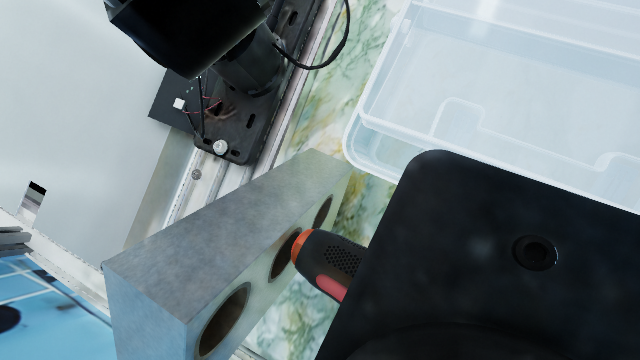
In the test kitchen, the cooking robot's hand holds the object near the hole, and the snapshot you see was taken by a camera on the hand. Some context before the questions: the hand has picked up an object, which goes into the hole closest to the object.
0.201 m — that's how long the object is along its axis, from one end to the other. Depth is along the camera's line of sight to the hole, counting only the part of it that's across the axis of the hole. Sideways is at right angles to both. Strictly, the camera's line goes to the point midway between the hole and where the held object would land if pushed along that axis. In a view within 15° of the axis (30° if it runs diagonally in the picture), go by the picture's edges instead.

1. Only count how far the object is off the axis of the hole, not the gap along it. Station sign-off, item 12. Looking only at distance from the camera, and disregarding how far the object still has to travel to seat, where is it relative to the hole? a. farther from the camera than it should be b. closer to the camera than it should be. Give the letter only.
b
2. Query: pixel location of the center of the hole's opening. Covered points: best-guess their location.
(285, 254)
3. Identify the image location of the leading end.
(296, 242)
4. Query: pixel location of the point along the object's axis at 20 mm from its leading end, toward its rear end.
(329, 261)
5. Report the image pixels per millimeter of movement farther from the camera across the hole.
0.5
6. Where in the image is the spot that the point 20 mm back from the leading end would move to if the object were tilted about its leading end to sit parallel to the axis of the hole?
(329, 260)
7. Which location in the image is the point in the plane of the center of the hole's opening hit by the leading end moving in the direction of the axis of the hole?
(287, 237)
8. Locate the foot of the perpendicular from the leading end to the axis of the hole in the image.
(293, 259)
